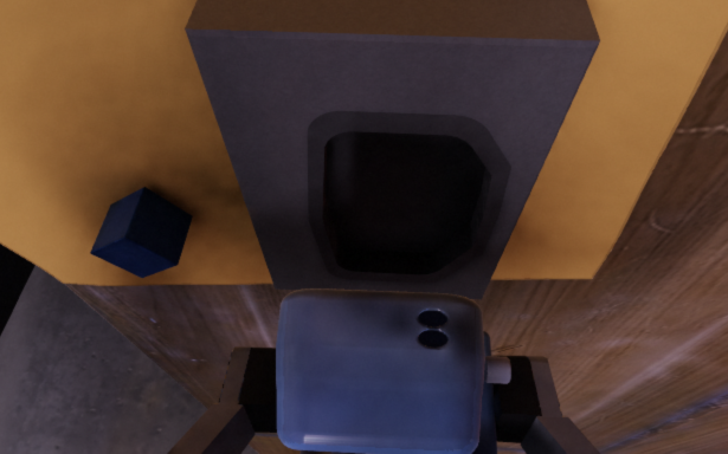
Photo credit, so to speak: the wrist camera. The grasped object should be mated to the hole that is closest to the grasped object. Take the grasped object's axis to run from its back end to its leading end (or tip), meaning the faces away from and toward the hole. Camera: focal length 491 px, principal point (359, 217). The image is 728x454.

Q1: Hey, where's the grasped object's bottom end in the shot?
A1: (388, 325)
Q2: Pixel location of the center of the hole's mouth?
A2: (401, 217)
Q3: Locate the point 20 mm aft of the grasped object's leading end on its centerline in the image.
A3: (387, 400)
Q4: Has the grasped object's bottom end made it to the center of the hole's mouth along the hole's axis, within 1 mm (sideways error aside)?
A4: No
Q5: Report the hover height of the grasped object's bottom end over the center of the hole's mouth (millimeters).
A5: 47.1
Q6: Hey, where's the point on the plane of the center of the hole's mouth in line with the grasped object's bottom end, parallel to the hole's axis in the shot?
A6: (392, 193)
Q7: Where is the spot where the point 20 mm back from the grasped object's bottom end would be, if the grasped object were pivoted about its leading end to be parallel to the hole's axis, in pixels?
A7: (386, 398)
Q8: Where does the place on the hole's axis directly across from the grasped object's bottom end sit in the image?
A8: (399, 343)
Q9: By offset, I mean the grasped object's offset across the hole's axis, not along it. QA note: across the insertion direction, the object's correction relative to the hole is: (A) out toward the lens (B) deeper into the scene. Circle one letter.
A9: B
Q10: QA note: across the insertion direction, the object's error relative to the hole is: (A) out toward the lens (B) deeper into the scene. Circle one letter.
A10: A
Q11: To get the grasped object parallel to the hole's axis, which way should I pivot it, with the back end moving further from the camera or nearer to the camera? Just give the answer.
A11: Nearer
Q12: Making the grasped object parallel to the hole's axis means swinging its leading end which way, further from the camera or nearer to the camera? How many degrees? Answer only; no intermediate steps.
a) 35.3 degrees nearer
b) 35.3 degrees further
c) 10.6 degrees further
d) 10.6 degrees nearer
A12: c
